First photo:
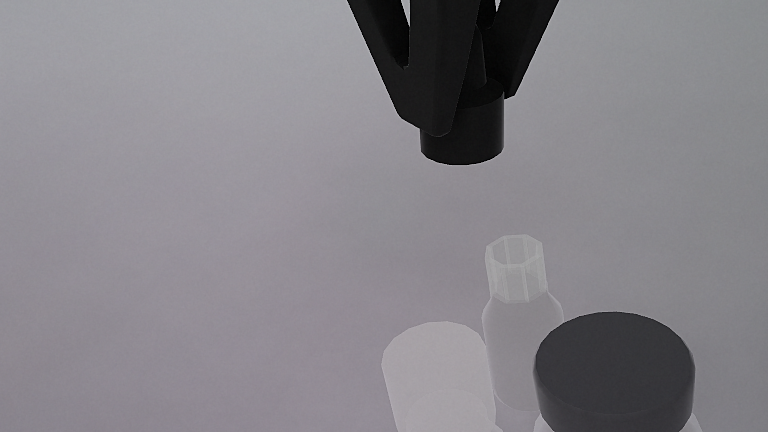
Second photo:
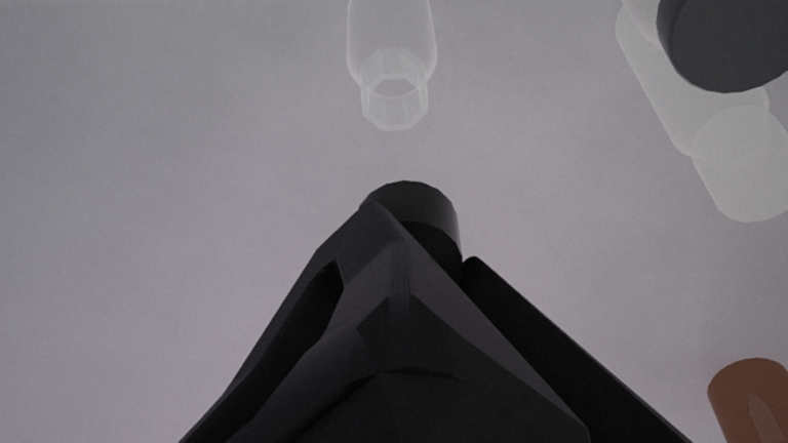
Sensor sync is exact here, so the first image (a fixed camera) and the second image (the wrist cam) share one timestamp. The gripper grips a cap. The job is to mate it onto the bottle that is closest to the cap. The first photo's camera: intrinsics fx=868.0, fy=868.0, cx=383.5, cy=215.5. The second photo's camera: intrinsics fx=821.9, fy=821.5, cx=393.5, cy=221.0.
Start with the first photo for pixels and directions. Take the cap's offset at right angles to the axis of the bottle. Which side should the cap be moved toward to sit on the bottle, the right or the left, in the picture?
right
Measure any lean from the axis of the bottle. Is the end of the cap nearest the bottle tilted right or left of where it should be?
left
